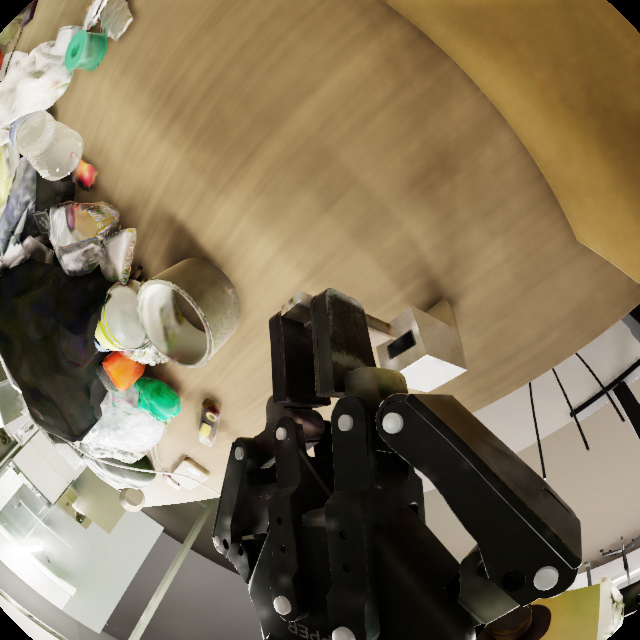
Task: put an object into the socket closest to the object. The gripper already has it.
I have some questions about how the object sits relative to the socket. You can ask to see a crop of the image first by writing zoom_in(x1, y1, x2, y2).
zoom_in(270, 230, 470, 430)
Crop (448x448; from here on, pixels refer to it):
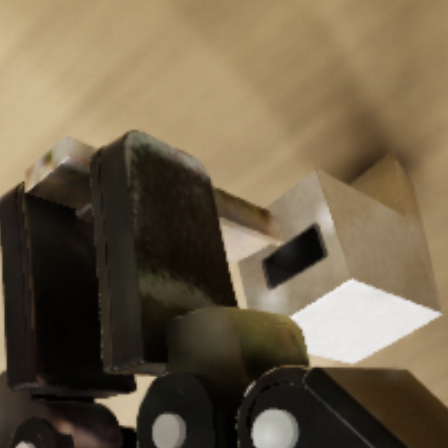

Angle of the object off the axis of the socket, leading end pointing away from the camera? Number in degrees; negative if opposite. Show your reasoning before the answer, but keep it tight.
If it were straight, the object would be seen about 47° from end-on
It's seen about 40° from end-on
Its back end leans 47 - 40 = 7° toward the camera, so its leading end points away from the camera
=> 7

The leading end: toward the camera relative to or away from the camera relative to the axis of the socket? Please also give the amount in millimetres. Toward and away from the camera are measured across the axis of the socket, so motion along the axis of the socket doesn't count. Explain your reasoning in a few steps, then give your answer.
Leading end at [252, 242], socket at [293, 258]
Gap along the axis ≈ 13.4 mm
Pushed straight in, it lands at [293, 257]
Its miss has a component of 0.2 px away from the camera
Scale that way ≈ 3.2 px/mm
Offset = 0.2 / 3.2 = 0.1 mm
=> 0.1 mm away

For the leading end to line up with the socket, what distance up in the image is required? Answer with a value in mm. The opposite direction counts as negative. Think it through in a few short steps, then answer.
Leading end at [252, 242], socket at [293, 258]
Gap along the axis ≈ 13.4 mm
Pushed straight in, it lands at [293, 257]
Its miss has a component of 0.6 px up in the image
Scale that way ≈ 4.48 px/mm
Offset = 0.6 / 4.48 = 0.1 mm
=> -0.1

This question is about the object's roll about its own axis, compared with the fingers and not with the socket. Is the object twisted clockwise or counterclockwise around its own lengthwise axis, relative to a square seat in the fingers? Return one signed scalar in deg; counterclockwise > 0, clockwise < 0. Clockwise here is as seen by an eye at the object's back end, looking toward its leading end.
1

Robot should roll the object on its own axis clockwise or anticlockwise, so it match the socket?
anticlockwise

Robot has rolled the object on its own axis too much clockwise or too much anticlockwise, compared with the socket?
clockwise

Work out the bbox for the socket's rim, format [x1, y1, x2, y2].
[265, 226, 323, 285]

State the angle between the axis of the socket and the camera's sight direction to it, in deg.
44

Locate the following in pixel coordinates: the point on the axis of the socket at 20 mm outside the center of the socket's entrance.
[230, 234]

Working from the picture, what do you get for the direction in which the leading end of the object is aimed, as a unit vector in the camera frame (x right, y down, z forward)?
[0.75, 0.27, 0.60]
